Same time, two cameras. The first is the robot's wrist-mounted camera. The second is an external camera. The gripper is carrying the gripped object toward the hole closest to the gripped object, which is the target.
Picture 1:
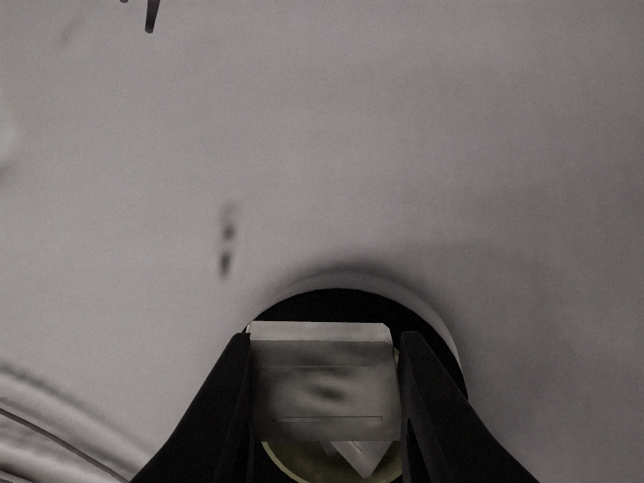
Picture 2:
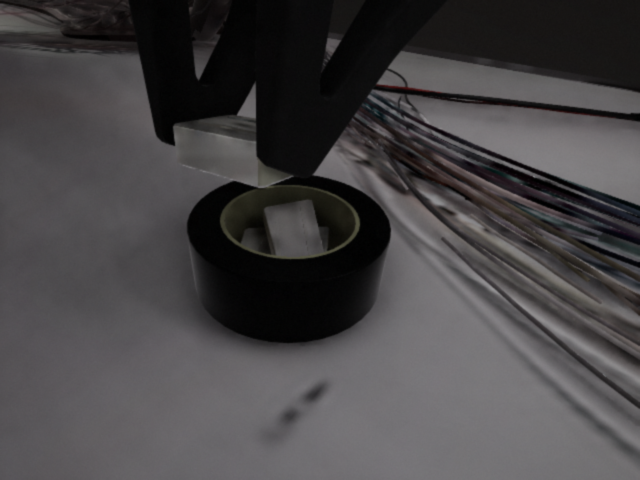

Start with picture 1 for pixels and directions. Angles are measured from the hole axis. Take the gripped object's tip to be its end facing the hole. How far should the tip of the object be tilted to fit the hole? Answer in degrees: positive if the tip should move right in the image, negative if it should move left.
+8°
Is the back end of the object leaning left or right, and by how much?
Right, 8°
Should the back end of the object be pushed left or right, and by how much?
Left, 8°
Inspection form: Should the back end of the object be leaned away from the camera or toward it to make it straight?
The back end should be leaned 6° toward the camera.
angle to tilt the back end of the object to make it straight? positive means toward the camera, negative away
+6°
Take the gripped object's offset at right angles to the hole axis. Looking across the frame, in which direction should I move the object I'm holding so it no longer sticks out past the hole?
To the right.
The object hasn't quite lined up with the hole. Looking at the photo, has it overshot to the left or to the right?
It has overshot to the left.
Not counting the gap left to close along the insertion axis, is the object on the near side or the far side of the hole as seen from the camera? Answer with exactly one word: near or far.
near
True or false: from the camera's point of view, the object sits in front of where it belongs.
True
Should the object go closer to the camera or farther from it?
Farther
